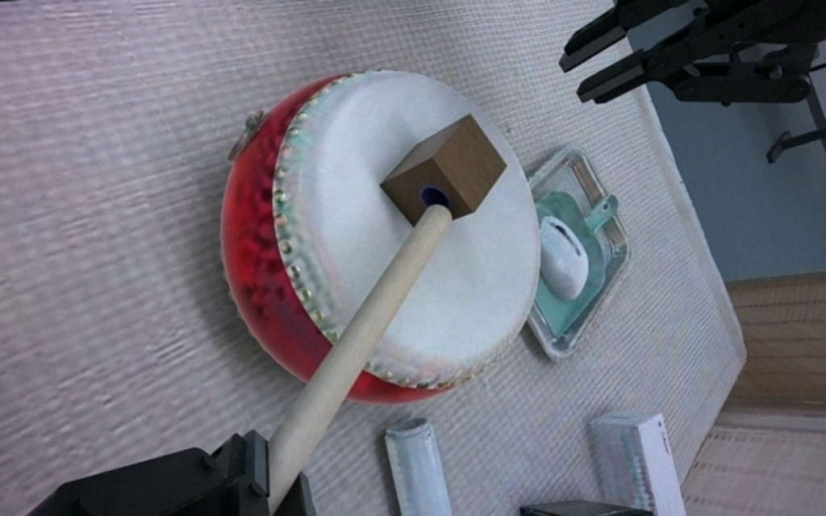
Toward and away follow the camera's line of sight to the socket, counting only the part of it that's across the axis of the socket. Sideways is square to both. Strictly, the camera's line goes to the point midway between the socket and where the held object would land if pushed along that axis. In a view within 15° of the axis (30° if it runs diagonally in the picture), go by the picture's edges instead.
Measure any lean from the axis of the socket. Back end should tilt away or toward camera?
away

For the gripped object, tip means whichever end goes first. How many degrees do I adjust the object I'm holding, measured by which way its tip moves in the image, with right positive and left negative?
3°

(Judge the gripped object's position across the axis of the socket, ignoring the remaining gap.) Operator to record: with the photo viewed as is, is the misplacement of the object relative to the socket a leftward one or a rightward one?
Rightward
